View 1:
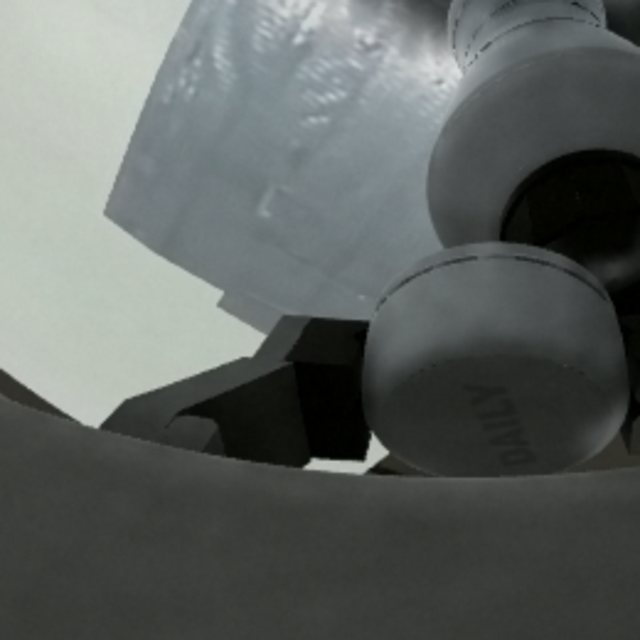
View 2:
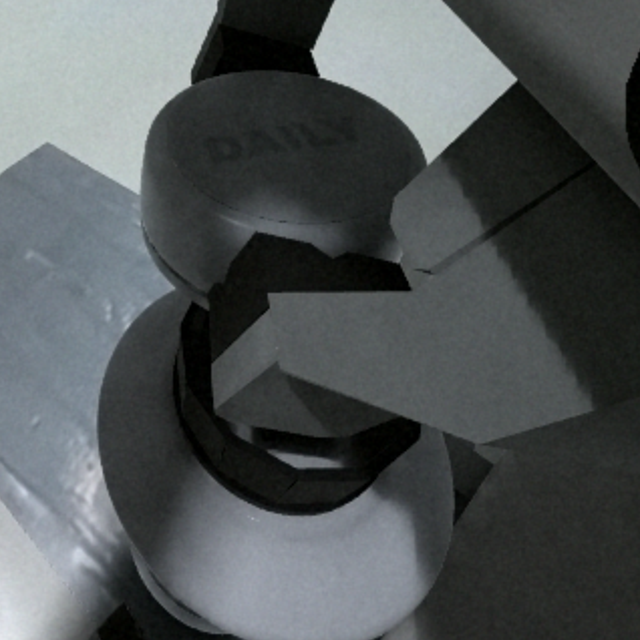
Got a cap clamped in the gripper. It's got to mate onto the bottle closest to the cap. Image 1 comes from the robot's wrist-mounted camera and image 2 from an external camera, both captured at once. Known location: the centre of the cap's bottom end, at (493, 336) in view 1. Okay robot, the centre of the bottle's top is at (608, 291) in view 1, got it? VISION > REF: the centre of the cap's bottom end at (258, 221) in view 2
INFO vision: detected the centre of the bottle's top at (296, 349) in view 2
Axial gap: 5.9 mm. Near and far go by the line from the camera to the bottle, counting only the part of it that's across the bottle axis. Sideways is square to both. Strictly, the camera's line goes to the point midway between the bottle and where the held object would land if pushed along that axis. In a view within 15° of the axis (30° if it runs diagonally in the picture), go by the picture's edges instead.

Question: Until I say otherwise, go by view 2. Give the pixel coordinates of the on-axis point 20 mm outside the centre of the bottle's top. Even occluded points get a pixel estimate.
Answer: (334, 277)

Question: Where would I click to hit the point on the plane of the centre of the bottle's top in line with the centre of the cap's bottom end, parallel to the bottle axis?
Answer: (253, 241)

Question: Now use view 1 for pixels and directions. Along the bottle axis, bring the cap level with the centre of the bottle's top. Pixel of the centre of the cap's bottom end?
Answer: (492, 311)

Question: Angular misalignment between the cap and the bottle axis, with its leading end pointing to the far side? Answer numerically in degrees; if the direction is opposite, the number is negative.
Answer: 1

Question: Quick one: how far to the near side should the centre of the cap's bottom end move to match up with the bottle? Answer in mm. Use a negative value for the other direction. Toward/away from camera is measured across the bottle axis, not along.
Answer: 0.1

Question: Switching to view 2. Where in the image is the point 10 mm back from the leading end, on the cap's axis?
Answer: (269, 179)

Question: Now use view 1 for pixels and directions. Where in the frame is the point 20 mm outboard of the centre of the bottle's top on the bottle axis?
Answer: (634, 379)

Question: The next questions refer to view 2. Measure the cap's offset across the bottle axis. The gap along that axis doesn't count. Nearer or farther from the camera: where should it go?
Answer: nearer

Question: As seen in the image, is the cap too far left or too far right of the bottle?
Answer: Too far left

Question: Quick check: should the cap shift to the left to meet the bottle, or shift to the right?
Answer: It should shift to the right.
